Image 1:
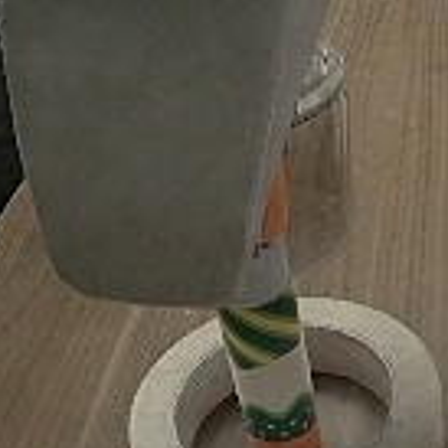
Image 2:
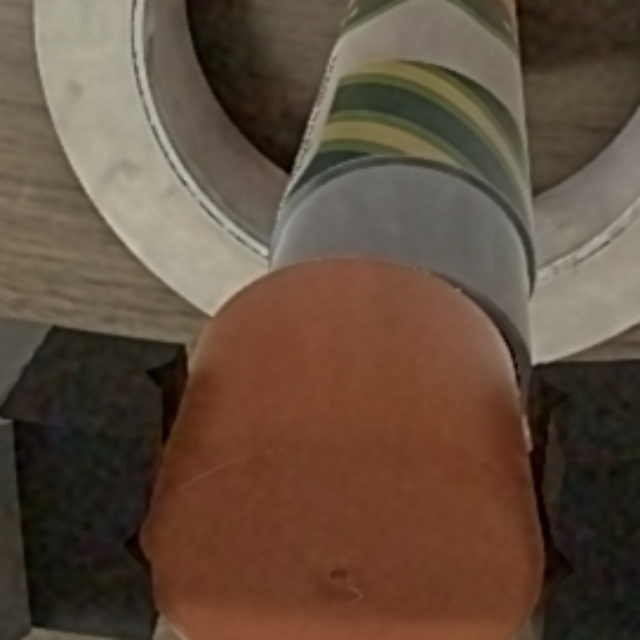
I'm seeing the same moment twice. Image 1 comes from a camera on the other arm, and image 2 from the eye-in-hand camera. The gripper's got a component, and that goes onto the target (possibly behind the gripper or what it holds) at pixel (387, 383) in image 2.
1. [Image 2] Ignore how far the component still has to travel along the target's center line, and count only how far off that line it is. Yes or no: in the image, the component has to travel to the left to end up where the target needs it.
No
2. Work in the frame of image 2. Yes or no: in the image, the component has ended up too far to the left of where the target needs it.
Yes
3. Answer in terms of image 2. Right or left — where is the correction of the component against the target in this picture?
Right
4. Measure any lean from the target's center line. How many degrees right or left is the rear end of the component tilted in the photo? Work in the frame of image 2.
3.1° right.
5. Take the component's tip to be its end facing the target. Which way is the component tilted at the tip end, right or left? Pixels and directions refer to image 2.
Left
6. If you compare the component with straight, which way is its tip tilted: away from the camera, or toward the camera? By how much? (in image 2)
Away from the camera, 5.6 degrees
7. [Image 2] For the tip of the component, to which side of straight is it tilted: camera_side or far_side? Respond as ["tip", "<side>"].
["tip", "far_side"]
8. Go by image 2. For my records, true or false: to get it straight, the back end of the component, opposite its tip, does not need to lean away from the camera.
False
